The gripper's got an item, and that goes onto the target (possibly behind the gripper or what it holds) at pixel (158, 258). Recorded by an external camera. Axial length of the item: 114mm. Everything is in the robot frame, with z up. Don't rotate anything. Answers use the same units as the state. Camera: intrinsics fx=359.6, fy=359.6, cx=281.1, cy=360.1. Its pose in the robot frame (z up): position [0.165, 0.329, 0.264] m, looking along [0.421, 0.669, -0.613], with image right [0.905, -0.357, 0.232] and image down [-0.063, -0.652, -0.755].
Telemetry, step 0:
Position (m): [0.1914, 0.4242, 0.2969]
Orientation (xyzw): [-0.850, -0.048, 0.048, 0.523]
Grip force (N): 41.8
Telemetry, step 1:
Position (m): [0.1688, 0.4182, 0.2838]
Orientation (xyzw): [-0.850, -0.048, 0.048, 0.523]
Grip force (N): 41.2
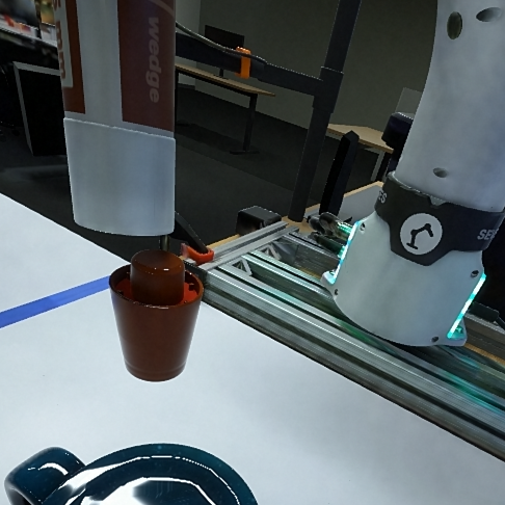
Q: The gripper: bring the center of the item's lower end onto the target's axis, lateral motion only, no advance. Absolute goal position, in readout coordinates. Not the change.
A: [0.1743, 0.4126, 0.2838]
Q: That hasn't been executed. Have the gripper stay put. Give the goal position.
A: [0.1688, 0.4182, 0.2838]
